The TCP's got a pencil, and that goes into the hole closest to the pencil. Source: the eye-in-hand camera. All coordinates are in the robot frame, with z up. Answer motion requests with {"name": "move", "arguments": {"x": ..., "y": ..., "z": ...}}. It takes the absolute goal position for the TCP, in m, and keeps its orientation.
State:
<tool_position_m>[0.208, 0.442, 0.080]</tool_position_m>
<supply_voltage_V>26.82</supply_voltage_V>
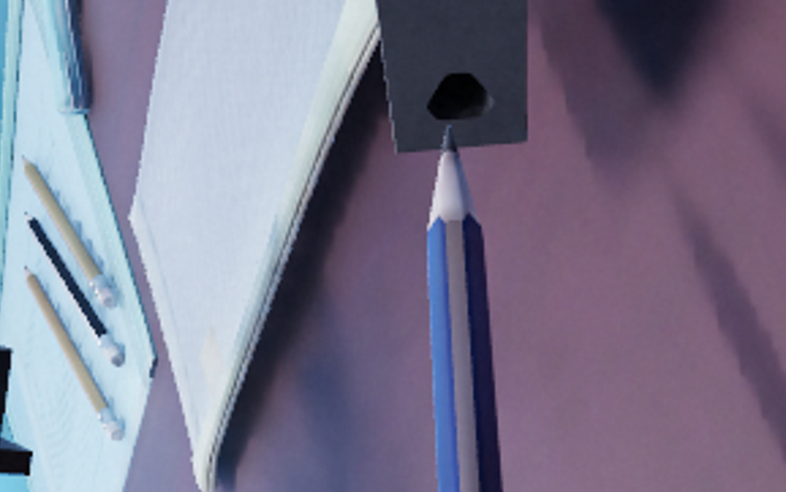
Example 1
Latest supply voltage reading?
26.82 V
